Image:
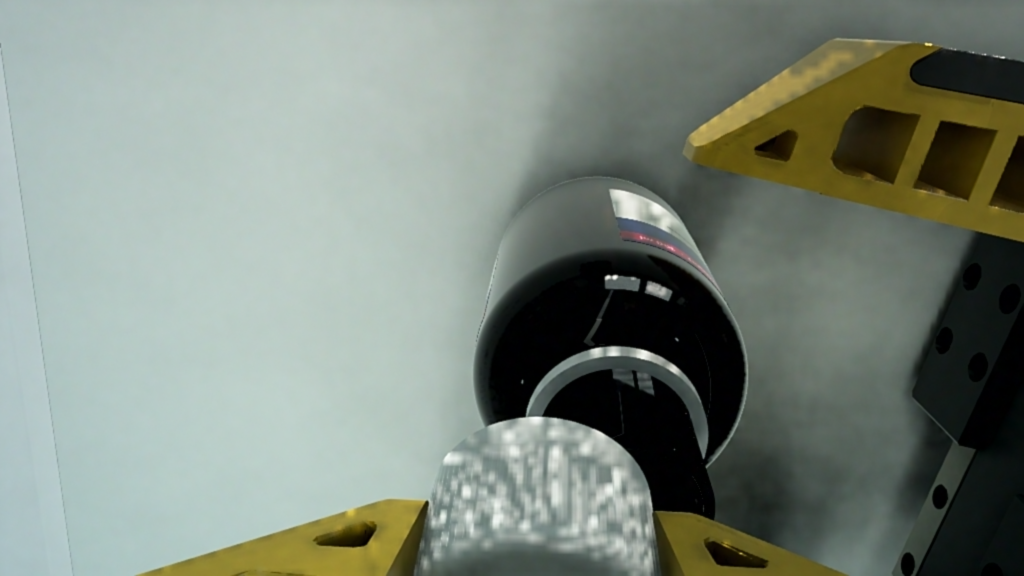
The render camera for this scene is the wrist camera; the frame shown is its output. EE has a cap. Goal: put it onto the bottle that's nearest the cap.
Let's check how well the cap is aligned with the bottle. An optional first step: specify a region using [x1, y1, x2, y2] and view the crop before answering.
[360, 56, 880, 576]
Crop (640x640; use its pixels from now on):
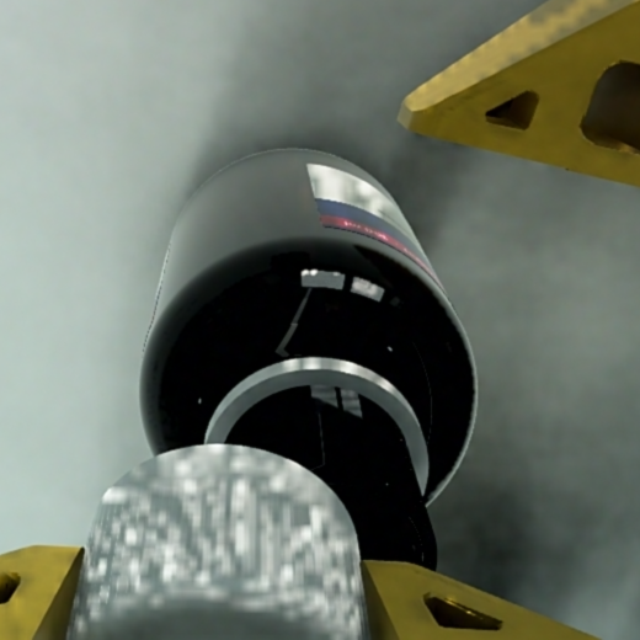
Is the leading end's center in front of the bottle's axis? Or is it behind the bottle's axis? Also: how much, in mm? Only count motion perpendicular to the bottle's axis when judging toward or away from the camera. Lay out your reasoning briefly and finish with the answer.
Leading end at [221, 553], bottle at [325, 560]
Gap along the axis ≈ 3.6 mm
Pushed straight on, it lands at [222, 532]
Its miss has a component of 30.2 px toward the viewer
Scale that way ≈ 8.01 px/mm
Offset = 30.2 / 8.01 = 3.8 mm
=> In front, 3.8 mm
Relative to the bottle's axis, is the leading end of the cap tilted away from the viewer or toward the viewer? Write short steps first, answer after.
Leading end at [221, 553]
10 mm back along its center line: [218, 628]
If it were straight, that would be at [219, 619]
The difference has a component of 9.3 px away from the viewer
At about 8.86 px/mm, that's 9.3 / 8.86 = 1.0 mm
Its rear end leans asin(1.0 / 10) = 6° that way, so its leading end points toward the viewer
=> Toward
